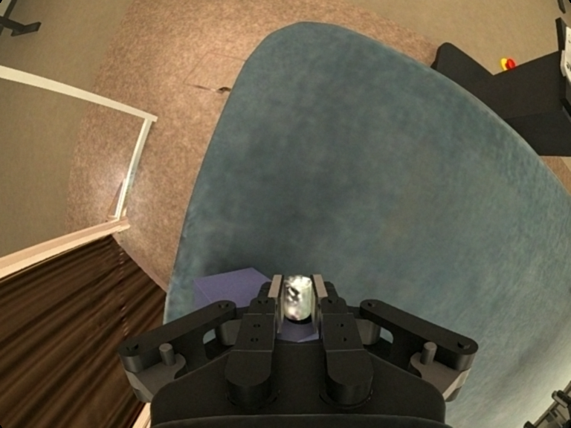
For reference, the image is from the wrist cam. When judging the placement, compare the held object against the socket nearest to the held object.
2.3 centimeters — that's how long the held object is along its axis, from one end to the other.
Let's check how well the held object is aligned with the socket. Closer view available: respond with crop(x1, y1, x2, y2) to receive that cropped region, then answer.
crop(250, 240, 350, 340)
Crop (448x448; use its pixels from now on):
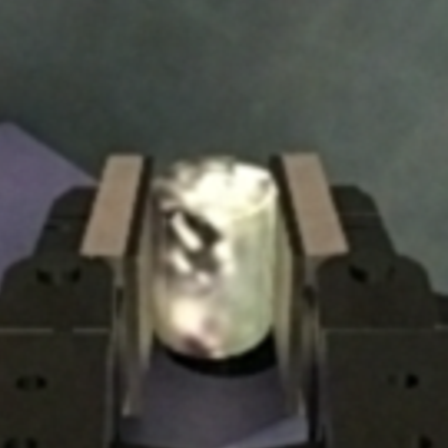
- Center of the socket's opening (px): (225, 340)
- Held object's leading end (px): (212, 321)
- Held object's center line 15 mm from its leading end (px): (213, 235)
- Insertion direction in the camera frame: [-0.06, 0.98, 0.19]
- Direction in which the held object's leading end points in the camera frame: [0.01, 0.96, 0.27]
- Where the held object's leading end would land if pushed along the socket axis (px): (210, 343)
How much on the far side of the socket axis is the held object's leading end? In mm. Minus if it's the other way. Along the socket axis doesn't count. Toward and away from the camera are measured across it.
-1
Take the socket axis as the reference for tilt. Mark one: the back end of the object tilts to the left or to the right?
left
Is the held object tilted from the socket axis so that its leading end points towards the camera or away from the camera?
Away
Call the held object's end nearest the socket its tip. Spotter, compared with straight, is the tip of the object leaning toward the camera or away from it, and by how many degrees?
Away from the camera, 5°
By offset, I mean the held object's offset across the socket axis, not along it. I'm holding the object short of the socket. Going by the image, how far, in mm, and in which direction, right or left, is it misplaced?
2 mm, left
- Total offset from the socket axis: 2 mm
